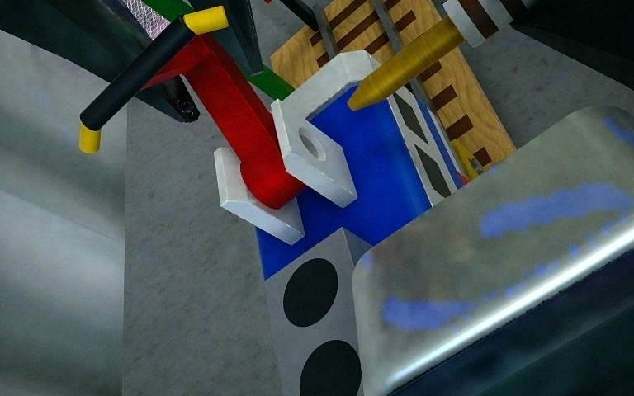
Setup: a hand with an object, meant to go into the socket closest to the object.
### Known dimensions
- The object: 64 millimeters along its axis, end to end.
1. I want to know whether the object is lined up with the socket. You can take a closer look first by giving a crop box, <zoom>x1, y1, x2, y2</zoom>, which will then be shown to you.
<zoom>280, 30, 480, 230</zoom>
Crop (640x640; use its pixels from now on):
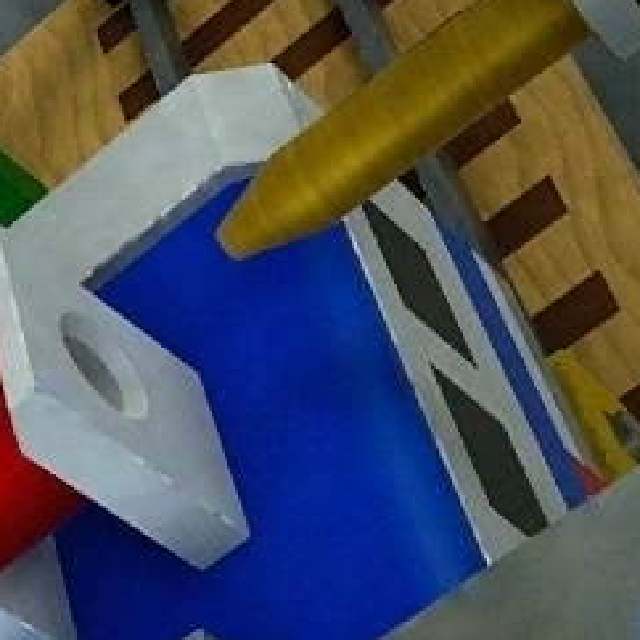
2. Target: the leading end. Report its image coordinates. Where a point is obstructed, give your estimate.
[226, 245]
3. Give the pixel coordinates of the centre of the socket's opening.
[102, 365]
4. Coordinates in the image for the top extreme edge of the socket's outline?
[67, 319]
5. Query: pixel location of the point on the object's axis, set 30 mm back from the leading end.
[513, 33]
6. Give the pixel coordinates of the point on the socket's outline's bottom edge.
[137, 412]
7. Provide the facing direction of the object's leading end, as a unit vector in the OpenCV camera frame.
[-0.76, 0.53, 0.37]
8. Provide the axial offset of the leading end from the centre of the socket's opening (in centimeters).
1.4 cm
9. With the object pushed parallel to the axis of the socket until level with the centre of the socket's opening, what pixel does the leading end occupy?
[102, 339]
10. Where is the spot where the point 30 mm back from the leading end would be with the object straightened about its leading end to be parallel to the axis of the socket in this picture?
[510, 29]
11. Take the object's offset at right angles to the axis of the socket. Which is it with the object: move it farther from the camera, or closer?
Move it closer to the camera, 4 mm.
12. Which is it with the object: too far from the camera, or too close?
Too far from the camera, 4 mm.
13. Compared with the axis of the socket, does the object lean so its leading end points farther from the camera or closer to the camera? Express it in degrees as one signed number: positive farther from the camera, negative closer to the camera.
0
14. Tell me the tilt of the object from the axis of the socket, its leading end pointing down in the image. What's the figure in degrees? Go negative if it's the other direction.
-1
